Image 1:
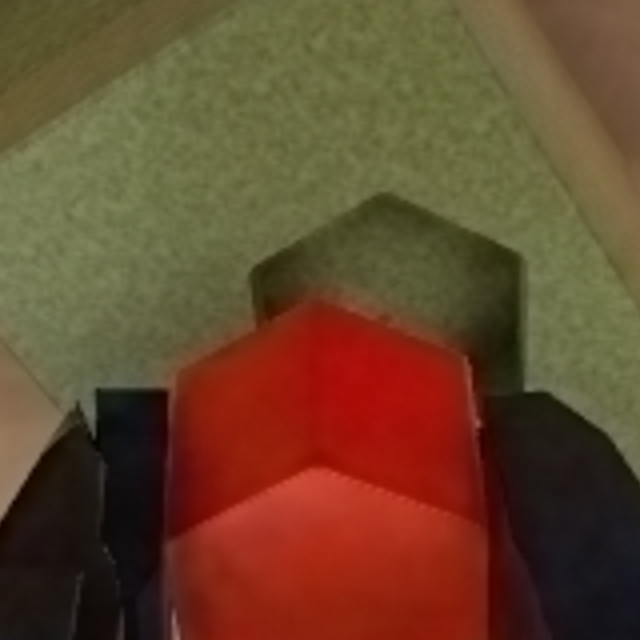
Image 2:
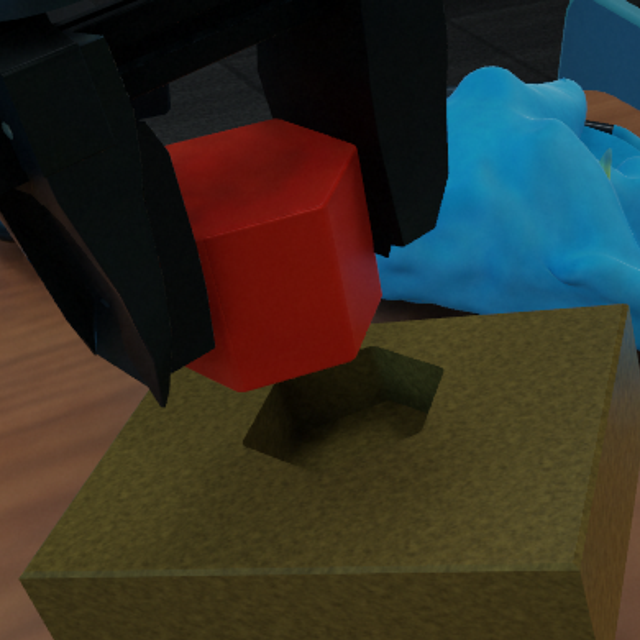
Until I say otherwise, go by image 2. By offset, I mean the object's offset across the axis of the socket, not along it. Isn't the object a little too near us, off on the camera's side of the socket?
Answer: Yes
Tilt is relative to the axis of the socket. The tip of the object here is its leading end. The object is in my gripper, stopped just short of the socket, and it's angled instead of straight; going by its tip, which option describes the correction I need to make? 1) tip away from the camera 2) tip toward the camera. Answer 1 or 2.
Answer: 2
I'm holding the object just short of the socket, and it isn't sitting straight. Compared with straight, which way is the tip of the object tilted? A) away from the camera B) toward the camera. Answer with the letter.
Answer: A
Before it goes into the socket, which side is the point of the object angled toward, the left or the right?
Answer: It's angled toward the left.
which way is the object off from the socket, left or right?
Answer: left
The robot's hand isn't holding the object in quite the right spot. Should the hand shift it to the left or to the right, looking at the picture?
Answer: It should shift it to the right.
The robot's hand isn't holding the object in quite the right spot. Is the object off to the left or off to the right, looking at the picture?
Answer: It's off to the left.
